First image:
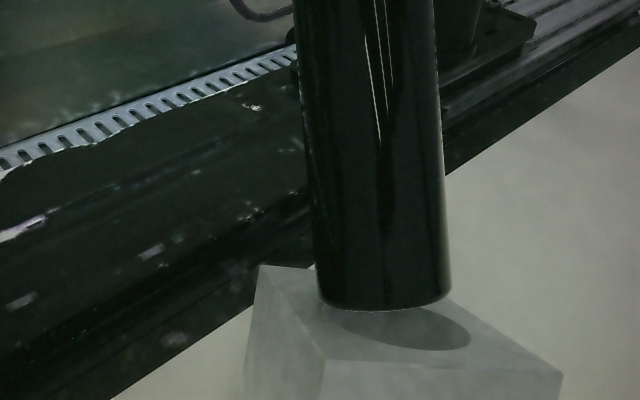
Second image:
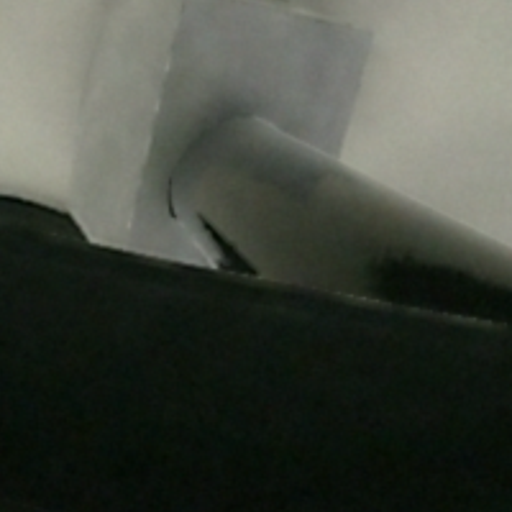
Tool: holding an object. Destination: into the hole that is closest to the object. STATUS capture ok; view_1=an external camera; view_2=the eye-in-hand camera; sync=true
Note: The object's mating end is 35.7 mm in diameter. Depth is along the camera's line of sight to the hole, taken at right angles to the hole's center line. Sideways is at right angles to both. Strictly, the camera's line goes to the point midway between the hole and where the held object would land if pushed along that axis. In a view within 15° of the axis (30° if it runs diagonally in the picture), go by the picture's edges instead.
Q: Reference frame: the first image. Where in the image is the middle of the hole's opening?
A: [395, 320]
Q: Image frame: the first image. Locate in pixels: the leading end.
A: [384, 295]
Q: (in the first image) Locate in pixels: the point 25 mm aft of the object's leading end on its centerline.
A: [377, 202]
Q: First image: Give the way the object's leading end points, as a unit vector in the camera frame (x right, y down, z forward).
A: [0.08, 0.99, 0.07]
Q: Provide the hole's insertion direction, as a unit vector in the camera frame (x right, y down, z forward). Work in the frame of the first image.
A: [-0.17, 0.98, 0.11]
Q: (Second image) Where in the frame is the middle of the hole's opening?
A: [236, 186]
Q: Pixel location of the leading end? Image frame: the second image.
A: [237, 185]
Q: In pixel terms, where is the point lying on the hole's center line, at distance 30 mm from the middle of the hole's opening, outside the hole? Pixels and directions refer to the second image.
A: [293, 231]
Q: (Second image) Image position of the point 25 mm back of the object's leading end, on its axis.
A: [266, 209]
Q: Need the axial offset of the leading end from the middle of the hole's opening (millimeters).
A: 5.8 mm
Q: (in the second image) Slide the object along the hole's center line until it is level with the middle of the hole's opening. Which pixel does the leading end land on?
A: [227, 177]
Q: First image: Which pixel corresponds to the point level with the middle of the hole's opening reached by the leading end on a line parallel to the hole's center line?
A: [380, 316]
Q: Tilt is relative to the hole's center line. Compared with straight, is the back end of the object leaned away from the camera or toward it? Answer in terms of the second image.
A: Toward the camera
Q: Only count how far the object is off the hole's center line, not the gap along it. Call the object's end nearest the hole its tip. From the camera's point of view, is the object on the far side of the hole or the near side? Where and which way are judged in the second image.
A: The near side
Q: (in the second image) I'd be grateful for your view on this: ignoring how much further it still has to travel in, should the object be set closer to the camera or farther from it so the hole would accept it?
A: farther
